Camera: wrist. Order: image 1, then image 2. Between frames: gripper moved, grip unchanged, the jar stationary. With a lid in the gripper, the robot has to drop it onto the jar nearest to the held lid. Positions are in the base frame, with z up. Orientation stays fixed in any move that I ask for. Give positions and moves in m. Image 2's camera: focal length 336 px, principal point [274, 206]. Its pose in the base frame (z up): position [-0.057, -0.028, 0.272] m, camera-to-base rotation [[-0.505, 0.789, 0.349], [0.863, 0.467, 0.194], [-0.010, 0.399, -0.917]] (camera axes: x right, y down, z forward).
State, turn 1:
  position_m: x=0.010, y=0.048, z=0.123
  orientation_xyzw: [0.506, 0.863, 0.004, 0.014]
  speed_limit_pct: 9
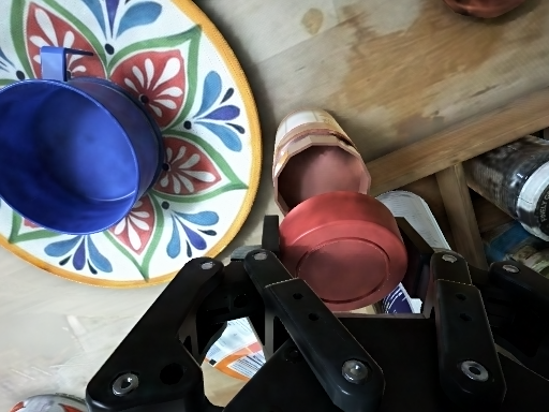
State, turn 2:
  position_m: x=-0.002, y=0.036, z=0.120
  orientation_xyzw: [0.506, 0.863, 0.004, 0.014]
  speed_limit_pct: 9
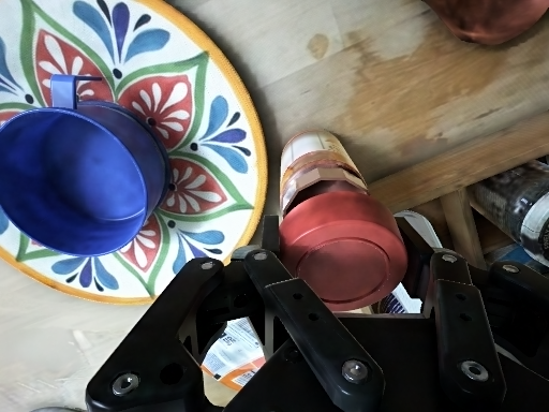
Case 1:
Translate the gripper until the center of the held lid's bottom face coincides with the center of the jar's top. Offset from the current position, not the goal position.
x=-0.001, y=-0.001, z=-0.019

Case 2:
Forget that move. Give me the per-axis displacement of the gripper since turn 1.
x=-0.012, y=-0.012, z=-0.003
